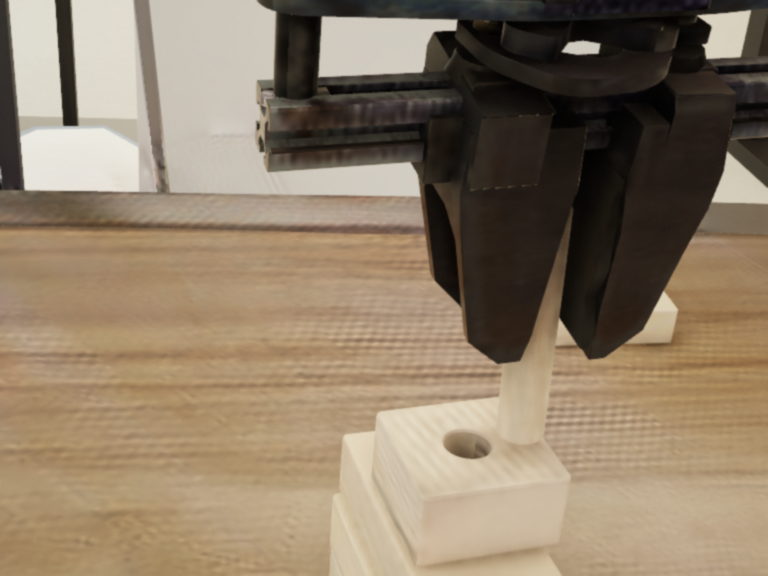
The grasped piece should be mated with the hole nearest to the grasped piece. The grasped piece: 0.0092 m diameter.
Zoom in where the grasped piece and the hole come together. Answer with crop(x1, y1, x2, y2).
crop(400, 300, 640, 540)
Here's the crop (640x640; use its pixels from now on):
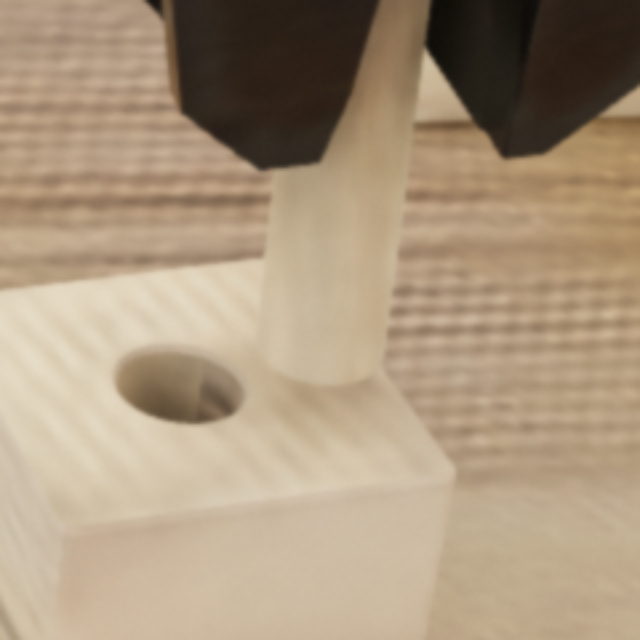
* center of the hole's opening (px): (181, 379)
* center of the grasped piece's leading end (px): (319, 351)
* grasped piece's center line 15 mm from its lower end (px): (340, 174)
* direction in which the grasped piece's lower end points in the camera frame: [-0.04, 0.89, 0.46]
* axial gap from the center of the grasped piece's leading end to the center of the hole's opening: 4 mm
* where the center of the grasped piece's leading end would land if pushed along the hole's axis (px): (311, 402)
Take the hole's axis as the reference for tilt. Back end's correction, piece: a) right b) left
a
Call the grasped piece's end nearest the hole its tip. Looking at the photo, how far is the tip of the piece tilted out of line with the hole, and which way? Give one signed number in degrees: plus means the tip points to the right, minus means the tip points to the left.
1.6°
